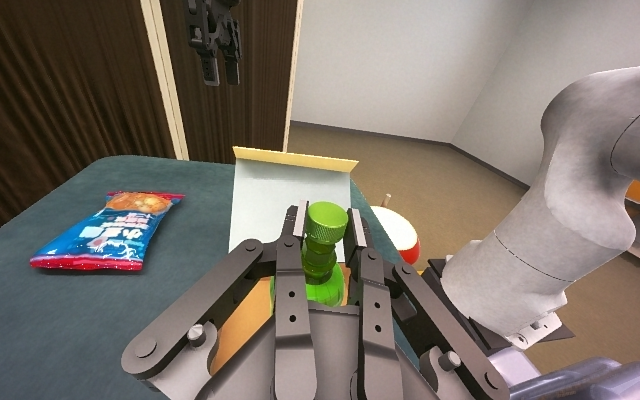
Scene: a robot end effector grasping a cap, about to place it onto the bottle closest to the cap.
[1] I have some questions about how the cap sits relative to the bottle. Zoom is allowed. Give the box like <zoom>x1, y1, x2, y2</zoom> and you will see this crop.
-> <zoom>280, 200, 380, 300</zoom>
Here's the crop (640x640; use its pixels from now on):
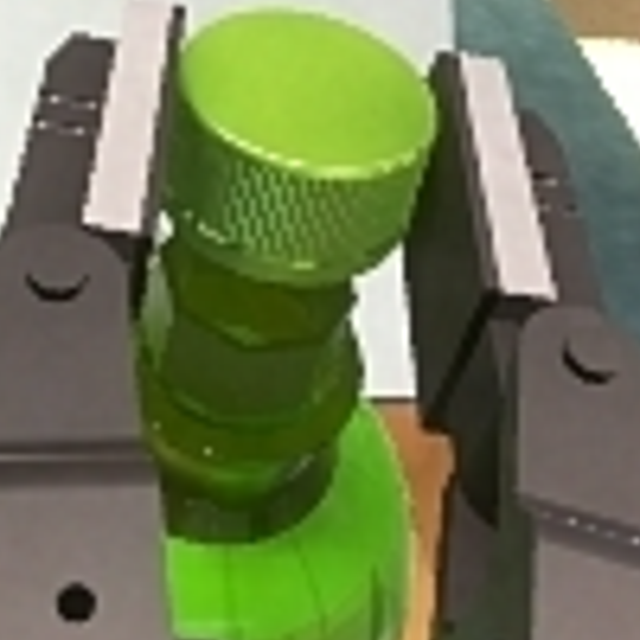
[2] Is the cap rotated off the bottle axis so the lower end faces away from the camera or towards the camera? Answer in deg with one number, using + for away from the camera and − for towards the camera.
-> -1
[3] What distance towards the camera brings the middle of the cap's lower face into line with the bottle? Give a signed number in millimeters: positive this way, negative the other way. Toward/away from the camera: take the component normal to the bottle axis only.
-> 1.7
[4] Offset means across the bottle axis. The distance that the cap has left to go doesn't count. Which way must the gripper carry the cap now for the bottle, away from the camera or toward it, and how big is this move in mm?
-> Toward the camera, 1.7 mm.
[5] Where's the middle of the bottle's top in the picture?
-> (258, 272)
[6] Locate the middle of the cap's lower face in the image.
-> (280, 188)
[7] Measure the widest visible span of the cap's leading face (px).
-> 261 px
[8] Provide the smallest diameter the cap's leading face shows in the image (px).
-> 173 px
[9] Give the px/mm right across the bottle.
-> 8.3
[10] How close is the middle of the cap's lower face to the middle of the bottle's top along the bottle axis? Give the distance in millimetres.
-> 12.6 mm
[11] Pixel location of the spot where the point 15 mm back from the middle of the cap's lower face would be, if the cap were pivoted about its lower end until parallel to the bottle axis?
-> (309, 90)
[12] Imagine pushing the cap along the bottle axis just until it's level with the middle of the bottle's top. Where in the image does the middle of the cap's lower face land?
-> (258, 262)
